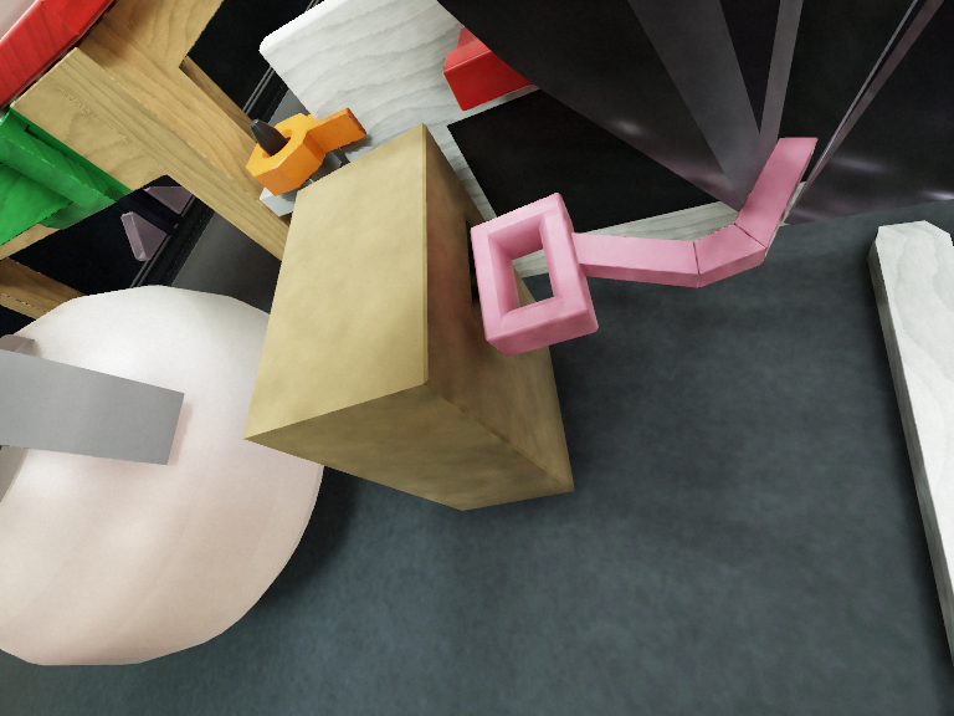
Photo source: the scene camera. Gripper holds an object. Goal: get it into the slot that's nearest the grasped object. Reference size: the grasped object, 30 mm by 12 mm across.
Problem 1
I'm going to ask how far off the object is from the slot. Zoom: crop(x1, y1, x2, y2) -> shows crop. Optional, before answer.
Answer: crop(360, 50, 840, 530)
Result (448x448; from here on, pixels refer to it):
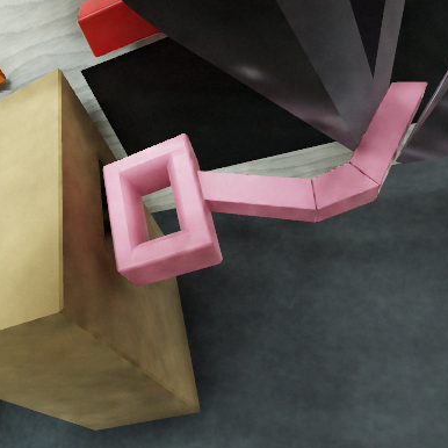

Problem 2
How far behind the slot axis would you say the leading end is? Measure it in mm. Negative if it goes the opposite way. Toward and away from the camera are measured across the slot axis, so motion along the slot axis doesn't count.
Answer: -14.7

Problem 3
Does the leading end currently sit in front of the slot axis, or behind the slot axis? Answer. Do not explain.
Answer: in front

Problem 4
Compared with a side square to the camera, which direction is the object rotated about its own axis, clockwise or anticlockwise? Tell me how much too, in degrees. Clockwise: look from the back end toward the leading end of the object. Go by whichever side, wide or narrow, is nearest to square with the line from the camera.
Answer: 32 deg clockwise

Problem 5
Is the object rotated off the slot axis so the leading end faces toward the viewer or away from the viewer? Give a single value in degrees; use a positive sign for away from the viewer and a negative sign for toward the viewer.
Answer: 0

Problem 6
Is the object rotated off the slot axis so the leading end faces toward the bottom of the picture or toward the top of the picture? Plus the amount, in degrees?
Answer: 1 deg up

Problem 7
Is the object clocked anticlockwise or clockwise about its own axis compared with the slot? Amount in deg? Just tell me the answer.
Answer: 9 deg anticlockwise

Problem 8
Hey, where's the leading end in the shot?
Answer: [118, 226]

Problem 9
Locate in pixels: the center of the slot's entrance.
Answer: [111, 209]

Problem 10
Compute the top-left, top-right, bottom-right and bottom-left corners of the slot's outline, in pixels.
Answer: [98, 156], [117, 184], [125, 265], [104, 241]

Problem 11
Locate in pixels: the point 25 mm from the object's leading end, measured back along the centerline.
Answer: [217, 192]

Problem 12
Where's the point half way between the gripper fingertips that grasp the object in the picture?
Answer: [381, 148]

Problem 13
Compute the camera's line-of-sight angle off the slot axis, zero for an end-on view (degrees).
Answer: 73

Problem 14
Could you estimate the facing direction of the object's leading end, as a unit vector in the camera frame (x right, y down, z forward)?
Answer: [-0.90, 0.26, 0.35]

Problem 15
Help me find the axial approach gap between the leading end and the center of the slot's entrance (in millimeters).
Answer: 4.4

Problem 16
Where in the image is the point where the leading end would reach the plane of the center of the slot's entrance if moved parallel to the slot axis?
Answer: [102, 232]
